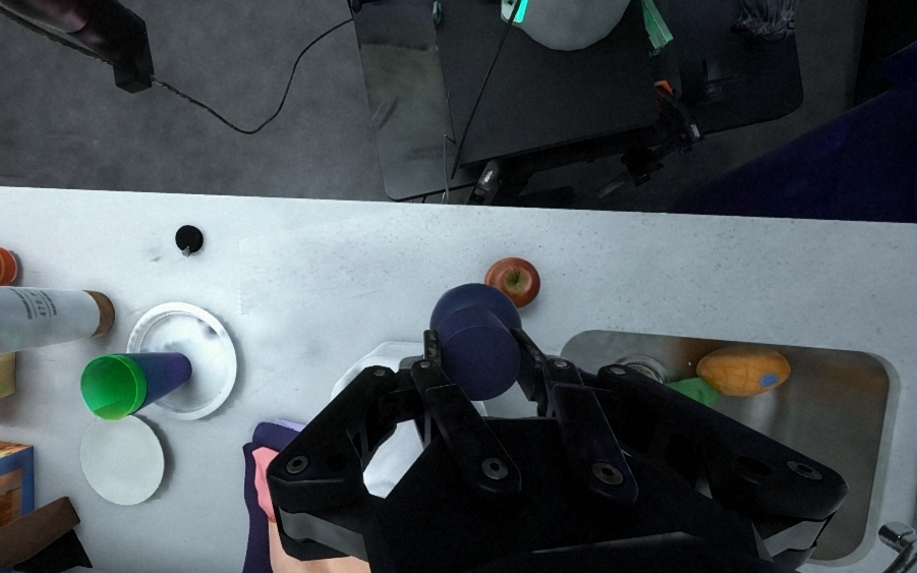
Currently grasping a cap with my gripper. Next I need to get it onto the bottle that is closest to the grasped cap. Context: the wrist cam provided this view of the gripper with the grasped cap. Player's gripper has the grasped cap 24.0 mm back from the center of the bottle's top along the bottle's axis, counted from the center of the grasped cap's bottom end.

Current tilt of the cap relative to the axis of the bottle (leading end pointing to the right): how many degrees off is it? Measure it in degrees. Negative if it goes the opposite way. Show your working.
Leading end at (469, 342)
20 mm back along its center line: (476, 358)
If it were straight, that would be at (473, 348)
The difference has a component of 3.3 px to the right
At about 1.99 px/mm, that's 3.3 / 1.99 = 1.7 mm
Its back end leans asin(1.7 / 20) = 5° that way, so its leading end points to the left
=> -5
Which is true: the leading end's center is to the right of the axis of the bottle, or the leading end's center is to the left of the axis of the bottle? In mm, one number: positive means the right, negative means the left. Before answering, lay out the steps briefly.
Leading end at (469, 342), bottle at (482, 336)
Gap along the axis ≈ 24.0 mm
Pushed straight on, it lands at (466, 336)
Its miss has a component of 15.8 px to the left
Scale that way ≈ 1.57 px/mm
Offset = 15.8 / 1.57 = 10.1 mm
=> -10.1
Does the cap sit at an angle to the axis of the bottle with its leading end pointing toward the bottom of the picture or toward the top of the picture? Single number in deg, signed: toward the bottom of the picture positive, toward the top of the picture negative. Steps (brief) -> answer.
Leading end at (469, 342)
20 mm back along its center line: (476, 358)
If it were straight, that would be at (473, 348)
The difference has a component of 9.7 px toward the bottom of the picture
At about 1.94 px/mm, that's 9.7 / 1.94 = 5.0 mm
Its back end leans asin(5.0 / 20) = 14° that way, so its leading end points toward the top of the picture
=> -14
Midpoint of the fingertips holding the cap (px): (471, 343)
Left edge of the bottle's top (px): (453, 336)
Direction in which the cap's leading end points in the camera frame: [0.03, -0.30, 0.95]
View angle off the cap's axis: 26°
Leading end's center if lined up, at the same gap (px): (487, 342)
